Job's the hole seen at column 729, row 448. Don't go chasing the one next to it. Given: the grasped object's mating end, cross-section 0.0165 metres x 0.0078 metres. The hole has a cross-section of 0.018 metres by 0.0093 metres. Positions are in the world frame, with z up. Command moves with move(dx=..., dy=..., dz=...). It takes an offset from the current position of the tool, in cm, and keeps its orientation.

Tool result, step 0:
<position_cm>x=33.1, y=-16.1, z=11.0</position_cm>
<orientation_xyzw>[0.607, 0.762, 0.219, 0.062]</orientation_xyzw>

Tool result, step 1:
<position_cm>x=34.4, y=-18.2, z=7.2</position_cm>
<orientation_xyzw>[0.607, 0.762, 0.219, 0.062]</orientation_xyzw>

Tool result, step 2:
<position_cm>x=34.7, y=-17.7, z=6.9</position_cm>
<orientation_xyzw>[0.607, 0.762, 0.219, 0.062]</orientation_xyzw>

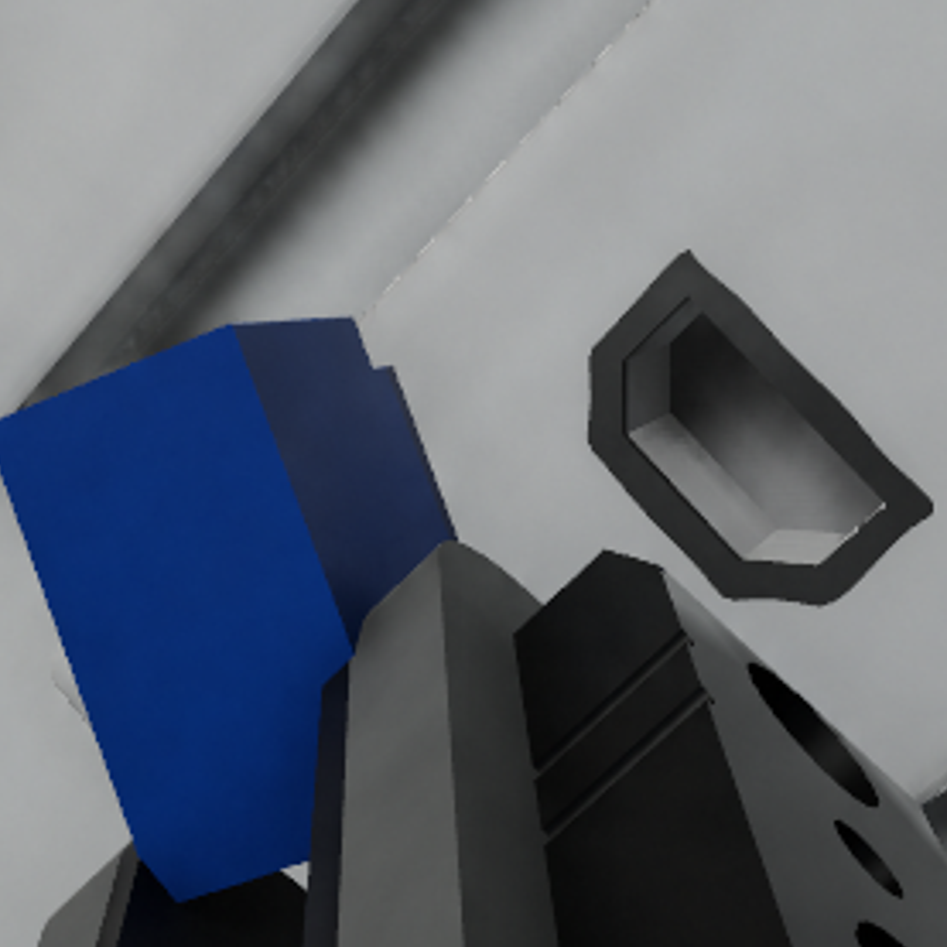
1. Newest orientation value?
[0.607, 0.762, 0.219, 0.062]
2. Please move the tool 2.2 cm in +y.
move(dx=0.0, dy=2.2, dz=0.0)
